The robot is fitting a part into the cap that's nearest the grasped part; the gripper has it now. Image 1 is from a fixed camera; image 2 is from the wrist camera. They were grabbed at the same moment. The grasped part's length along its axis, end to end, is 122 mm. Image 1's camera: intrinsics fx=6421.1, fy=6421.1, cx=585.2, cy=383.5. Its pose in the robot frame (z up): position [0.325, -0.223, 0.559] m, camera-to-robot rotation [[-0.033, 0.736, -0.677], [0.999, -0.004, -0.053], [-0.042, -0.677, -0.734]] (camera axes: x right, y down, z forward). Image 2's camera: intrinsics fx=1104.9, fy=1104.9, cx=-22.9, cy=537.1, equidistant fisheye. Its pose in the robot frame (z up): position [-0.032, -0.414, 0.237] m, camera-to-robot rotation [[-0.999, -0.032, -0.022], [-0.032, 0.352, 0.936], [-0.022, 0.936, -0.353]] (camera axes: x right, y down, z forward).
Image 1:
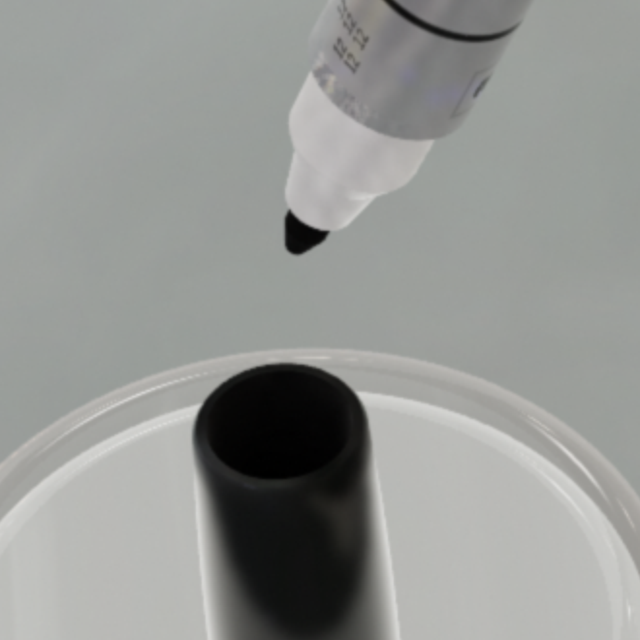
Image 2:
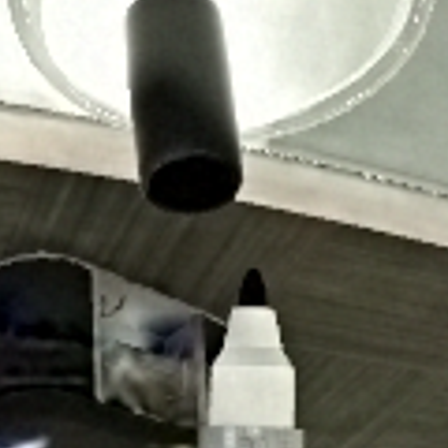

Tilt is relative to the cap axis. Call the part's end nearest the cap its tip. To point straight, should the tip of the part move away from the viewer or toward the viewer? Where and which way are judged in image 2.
away
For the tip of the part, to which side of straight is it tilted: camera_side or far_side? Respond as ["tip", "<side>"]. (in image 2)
["tip", "camera_side"]
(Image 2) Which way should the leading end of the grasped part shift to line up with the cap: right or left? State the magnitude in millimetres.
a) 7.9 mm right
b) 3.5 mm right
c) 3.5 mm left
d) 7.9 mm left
d
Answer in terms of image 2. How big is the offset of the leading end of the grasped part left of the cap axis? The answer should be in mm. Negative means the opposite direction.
-7.9
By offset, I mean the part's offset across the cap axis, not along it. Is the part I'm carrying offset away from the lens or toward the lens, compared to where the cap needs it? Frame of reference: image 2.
It's offset away from the lens.
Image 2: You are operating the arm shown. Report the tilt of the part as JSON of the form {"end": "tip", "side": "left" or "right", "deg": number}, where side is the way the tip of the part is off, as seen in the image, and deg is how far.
{"end": "tip", "side": "right", "deg": 6}
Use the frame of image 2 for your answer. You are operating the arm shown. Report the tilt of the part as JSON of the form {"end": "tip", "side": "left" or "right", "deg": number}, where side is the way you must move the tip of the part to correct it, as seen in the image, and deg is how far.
{"end": "tip", "side": "left", "deg": 6}
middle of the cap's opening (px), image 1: (279, 424)
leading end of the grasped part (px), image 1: (293, 249)
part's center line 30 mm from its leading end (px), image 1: (414, 29)
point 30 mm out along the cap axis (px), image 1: (253, 194)
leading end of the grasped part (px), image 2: (253, 268)
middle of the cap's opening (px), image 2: (191, 185)
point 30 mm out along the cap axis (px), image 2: (207, 350)
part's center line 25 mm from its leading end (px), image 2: (251, 433)
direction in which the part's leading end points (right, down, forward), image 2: [0.02, -1.00, -0.08]
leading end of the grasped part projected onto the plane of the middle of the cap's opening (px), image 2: (243, 196)
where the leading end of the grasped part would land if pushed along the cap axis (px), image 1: (304, 354)
